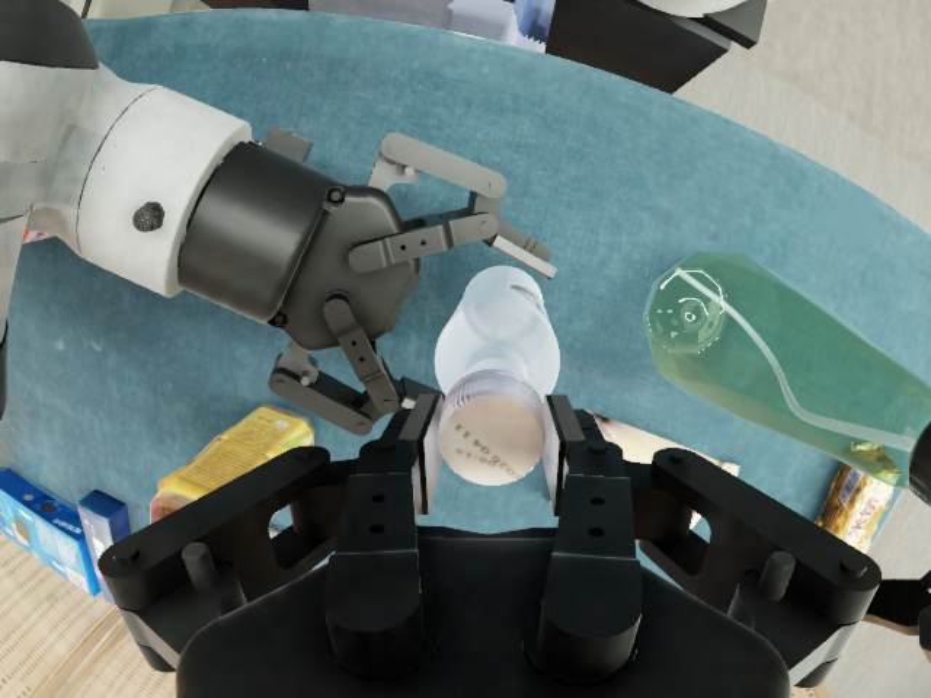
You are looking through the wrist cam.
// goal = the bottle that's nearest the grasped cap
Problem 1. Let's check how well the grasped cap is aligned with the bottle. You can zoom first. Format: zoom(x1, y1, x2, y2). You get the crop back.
zoom(380, 320, 570, 510)
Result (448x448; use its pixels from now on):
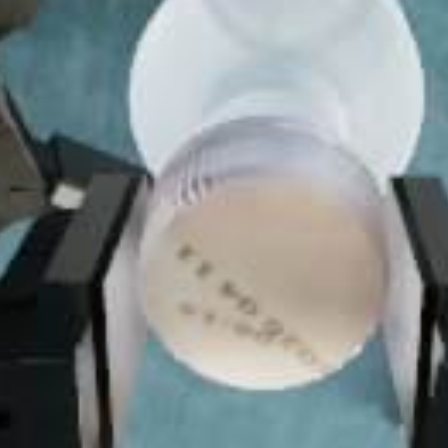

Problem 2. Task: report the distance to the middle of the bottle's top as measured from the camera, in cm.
18.2 cm

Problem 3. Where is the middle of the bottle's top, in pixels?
(269, 165)

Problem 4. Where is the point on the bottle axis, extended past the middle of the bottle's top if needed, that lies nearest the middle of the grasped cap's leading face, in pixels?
(264, 230)

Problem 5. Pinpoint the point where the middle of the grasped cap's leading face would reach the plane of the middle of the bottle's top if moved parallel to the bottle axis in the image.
(271, 161)

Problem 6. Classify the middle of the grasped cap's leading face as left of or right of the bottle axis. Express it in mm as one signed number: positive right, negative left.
0.3

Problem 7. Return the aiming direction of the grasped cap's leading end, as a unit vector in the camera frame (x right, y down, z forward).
[0.06, -0.30, 0.95]

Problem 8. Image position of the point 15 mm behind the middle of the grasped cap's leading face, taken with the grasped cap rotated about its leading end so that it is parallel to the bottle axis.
(262, 271)

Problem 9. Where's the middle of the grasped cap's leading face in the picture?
(266, 226)

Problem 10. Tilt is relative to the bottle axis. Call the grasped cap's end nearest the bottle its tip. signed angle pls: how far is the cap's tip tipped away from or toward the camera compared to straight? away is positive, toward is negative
-3°

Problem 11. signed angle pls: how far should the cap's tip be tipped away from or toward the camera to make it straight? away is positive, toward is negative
+3°

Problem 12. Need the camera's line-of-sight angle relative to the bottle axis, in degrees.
19°

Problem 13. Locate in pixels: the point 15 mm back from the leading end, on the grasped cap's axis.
(265, 278)
